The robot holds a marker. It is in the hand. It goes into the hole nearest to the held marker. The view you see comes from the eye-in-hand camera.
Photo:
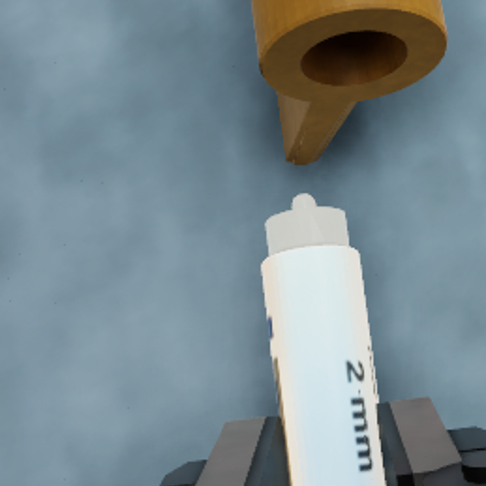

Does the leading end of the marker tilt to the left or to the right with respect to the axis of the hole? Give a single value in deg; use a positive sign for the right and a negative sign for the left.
1

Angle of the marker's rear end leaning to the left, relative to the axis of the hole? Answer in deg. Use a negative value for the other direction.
1

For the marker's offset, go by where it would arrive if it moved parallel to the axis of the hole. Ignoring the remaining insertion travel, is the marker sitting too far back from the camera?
Yes.

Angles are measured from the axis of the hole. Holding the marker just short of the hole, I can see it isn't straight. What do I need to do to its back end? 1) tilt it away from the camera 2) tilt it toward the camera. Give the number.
2

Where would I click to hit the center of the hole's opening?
(354, 59)

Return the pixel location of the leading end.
(302, 193)

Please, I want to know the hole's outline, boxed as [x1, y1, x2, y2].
[300, 30, 407, 85]

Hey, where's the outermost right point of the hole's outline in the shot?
(408, 51)

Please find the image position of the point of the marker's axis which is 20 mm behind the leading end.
(320, 338)

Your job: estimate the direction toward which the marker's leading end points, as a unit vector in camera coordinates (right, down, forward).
[-0.12, -0.98, 0.18]

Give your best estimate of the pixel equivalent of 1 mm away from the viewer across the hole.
3.6

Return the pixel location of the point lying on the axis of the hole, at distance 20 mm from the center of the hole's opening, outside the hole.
(375, 196)

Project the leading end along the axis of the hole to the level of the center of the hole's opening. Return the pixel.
(287, 84)
